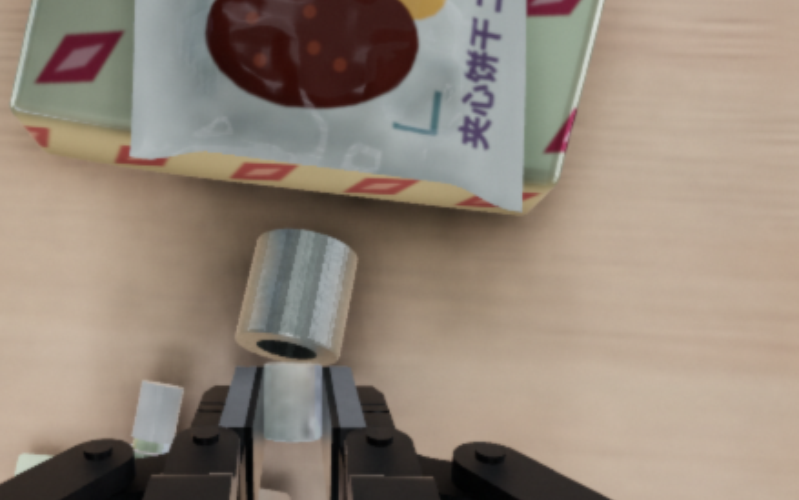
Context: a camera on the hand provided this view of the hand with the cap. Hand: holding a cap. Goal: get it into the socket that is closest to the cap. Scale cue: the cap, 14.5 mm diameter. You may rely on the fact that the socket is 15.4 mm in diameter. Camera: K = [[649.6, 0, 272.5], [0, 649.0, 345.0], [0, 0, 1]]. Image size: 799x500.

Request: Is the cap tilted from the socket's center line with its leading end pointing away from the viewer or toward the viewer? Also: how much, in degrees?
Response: toward, 15°
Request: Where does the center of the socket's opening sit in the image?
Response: (286, 350)
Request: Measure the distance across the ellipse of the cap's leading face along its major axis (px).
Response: 59 px
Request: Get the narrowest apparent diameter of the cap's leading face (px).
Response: 2 px
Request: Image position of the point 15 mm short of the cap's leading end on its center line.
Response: (292, 423)
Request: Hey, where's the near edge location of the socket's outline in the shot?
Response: (287, 342)
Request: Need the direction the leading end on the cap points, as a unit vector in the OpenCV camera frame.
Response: [0.01, -1.00, 0.00]
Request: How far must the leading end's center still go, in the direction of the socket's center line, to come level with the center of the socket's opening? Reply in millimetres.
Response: 3 mm
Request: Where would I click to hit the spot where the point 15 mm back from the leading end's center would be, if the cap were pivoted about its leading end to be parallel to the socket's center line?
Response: (280, 422)
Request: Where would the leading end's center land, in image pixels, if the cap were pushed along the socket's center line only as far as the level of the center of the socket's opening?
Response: (295, 350)
